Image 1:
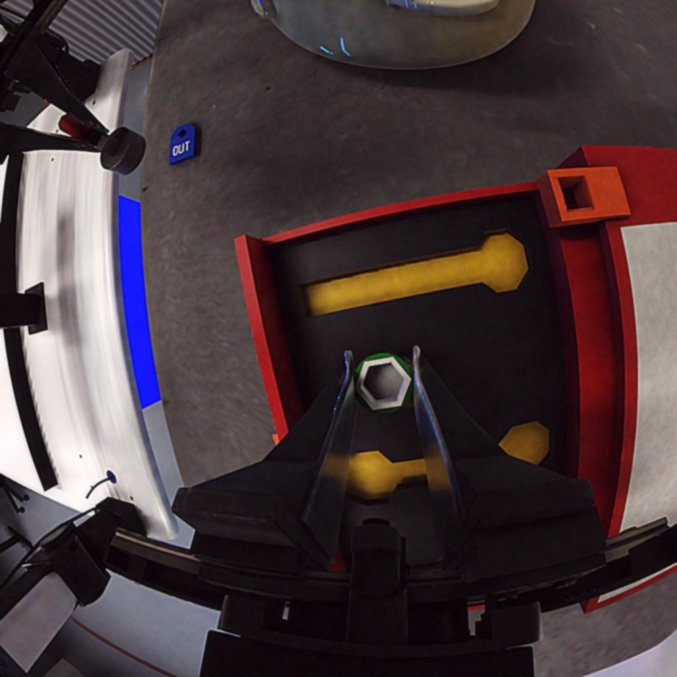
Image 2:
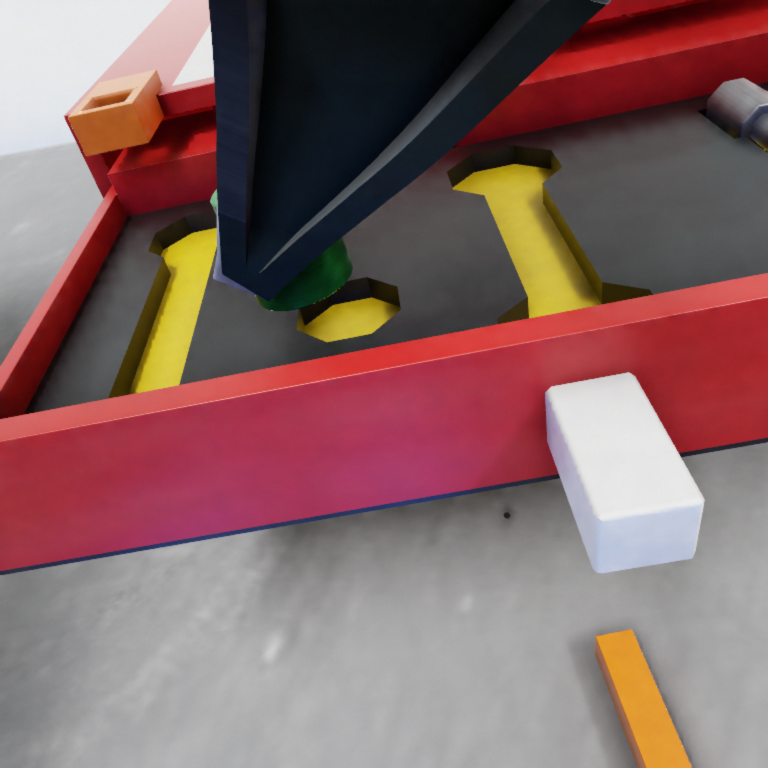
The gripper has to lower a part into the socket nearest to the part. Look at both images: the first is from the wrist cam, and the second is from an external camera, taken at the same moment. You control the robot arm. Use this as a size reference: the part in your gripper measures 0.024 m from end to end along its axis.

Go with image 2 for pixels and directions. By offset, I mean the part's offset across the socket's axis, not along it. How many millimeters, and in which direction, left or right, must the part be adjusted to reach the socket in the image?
8 mm, right

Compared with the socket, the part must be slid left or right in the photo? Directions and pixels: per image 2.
Right

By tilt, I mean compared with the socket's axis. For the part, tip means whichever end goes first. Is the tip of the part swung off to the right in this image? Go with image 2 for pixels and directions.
Yes.

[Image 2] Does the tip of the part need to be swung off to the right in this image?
No.

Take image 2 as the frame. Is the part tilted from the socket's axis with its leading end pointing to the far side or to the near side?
near side

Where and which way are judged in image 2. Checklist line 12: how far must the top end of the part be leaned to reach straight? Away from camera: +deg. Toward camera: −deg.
-4°

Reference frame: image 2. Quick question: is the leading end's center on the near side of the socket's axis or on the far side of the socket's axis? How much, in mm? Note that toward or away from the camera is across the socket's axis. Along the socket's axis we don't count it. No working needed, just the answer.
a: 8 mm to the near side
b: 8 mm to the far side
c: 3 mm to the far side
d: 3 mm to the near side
d

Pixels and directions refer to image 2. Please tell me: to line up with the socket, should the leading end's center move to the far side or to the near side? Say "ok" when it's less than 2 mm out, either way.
far side
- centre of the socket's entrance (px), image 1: (398, 383)
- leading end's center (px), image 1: (384, 375)
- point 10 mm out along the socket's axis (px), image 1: (398, 389)
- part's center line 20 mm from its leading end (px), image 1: (383, 382)
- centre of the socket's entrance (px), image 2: (348, 308)
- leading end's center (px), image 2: (305, 282)
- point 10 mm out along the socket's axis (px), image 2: (338, 271)
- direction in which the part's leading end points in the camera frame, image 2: [0.29, 0.76, 0.58]
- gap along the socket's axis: 11 mm
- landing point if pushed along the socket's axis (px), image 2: (318, 324)
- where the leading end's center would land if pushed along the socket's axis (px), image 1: (386, 370)
